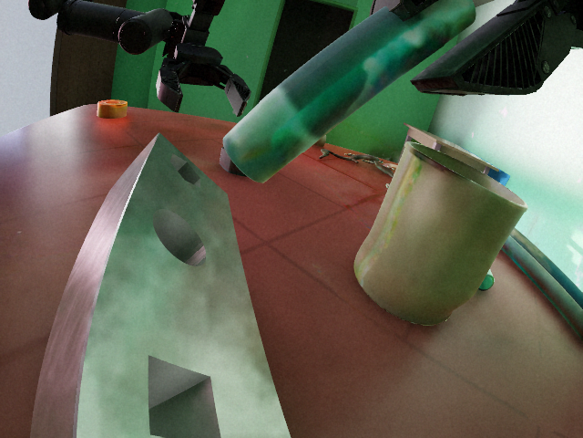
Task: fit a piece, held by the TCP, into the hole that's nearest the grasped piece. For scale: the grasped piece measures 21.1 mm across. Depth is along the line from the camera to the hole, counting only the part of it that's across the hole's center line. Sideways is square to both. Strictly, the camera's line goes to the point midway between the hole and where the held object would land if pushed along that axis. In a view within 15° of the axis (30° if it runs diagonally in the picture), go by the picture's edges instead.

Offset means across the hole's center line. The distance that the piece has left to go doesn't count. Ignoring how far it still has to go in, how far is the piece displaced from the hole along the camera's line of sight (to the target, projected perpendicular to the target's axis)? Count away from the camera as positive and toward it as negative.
+12.4 mm

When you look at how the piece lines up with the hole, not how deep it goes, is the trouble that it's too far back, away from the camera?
Yes

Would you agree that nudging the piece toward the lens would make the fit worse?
No

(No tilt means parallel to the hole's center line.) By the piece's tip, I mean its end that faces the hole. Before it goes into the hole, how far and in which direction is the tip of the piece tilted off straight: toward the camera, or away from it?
8° away from the camera

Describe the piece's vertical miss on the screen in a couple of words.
Too far up

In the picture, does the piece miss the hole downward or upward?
It misses upward in the picture.
